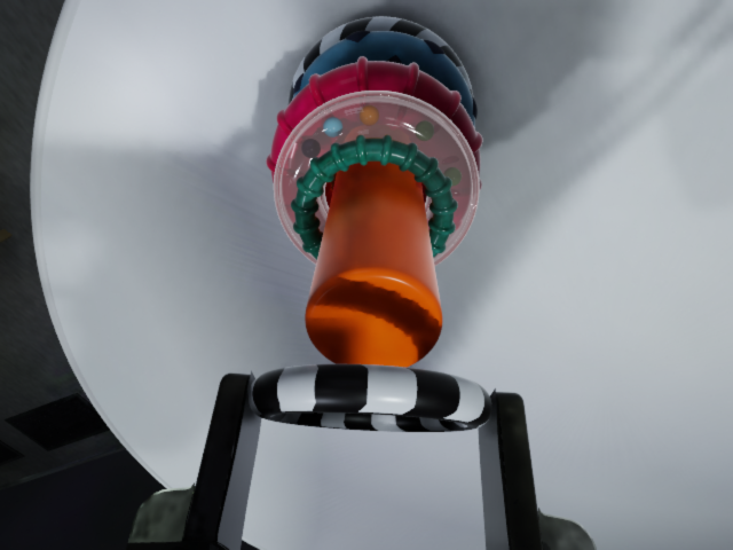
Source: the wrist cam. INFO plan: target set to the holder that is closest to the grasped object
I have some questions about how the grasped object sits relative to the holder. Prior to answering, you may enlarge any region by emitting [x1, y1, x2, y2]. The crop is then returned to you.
[180, 170, 560, 550]
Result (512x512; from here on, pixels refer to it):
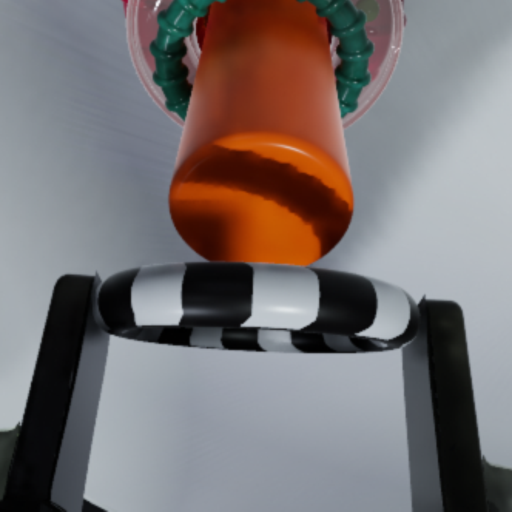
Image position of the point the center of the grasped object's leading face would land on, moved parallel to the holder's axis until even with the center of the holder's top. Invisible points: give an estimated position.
(260, 215)
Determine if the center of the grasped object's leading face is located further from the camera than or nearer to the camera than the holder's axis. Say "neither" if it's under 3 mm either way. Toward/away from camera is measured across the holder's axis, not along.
neither
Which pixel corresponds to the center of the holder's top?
(260, 215)
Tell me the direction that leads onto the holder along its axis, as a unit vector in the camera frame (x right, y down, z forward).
[0.03, -0.59, 0.81]
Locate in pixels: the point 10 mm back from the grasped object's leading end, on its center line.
(255, 340)
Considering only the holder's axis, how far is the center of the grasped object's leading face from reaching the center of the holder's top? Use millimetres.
20 mm
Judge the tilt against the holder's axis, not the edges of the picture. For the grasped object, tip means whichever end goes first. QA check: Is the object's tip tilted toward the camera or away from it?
The tip is tilted 33° toward the camera.
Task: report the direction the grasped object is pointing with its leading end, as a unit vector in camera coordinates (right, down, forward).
[0.06, -0.93, 0.35]
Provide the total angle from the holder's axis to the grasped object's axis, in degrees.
33°
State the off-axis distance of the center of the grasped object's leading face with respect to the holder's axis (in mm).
0 mm
